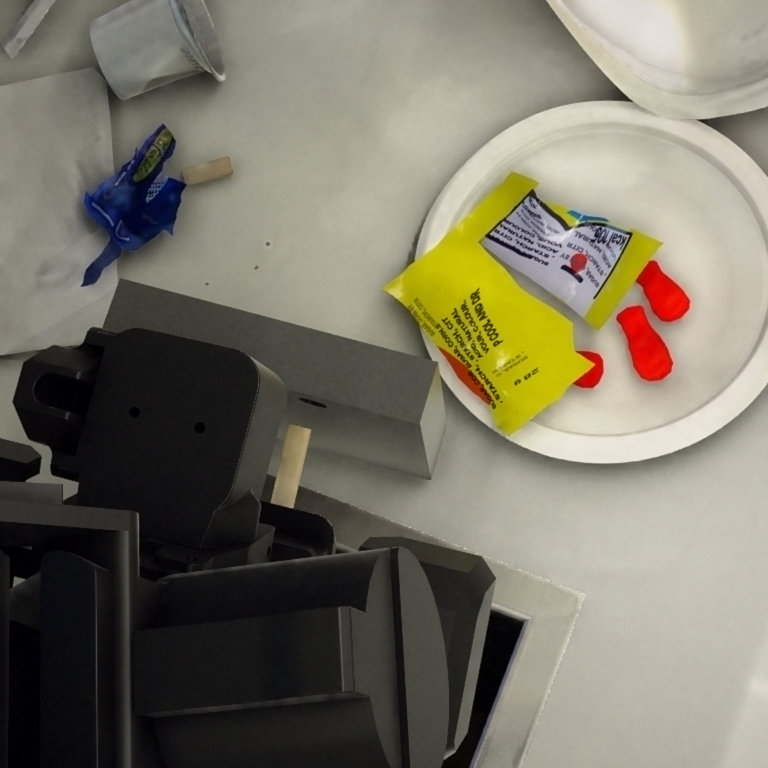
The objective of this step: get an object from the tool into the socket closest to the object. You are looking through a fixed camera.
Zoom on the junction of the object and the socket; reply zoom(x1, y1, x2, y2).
zoom(200, 370, 370, 540)
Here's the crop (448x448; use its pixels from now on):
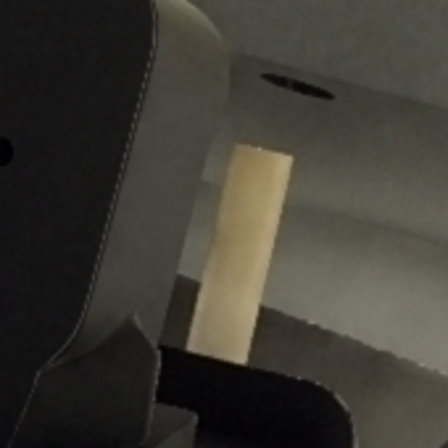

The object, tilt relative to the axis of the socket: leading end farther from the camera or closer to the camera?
closer

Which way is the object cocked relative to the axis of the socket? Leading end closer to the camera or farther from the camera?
closer

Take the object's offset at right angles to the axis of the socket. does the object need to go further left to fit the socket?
no

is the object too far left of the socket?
yes

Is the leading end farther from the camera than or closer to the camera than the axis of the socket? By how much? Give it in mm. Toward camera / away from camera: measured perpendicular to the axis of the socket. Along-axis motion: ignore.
farther, 4 mm

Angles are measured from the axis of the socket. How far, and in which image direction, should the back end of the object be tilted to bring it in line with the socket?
5° to the left

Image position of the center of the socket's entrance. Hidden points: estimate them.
(297, 86)

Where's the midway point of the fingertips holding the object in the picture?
(194, 415)

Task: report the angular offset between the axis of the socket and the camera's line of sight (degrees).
77°

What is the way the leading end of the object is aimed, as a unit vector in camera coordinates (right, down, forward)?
[0.22, -0.97, 0.02]

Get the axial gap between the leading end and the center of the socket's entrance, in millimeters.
9 mm

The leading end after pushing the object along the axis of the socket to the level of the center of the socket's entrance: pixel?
(283, 88)

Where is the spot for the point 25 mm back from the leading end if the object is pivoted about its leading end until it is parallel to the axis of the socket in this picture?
(208, 323)

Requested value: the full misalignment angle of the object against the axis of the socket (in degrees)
14°
